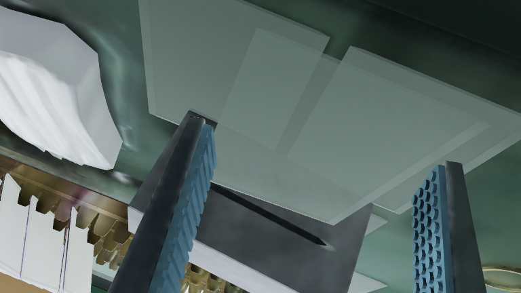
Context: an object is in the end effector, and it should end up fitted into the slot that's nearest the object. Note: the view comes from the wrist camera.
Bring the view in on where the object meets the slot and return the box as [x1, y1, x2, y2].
[150, 3, 440, 293]
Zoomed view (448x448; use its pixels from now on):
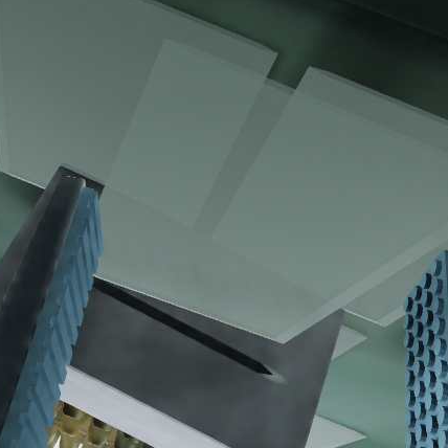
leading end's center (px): (179, 306)
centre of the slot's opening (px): (170, 321)
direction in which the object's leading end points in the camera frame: [-0.29, 0.44, 0.85]
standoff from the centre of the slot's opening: 2 mm
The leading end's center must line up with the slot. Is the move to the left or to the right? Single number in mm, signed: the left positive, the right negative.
2
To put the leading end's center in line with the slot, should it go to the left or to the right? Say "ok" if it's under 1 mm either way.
left
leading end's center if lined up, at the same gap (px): (171, 319)
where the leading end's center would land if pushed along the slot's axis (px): (178, 308)
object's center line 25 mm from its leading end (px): (210, 273)
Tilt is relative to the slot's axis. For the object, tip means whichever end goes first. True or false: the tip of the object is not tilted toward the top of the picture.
True
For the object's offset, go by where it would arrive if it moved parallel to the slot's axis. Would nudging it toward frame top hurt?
Yes
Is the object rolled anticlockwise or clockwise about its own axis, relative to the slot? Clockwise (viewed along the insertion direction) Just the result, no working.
anticlockwise
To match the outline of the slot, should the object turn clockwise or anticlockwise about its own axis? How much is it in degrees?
8.6° clockwise
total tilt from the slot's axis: 2.4°
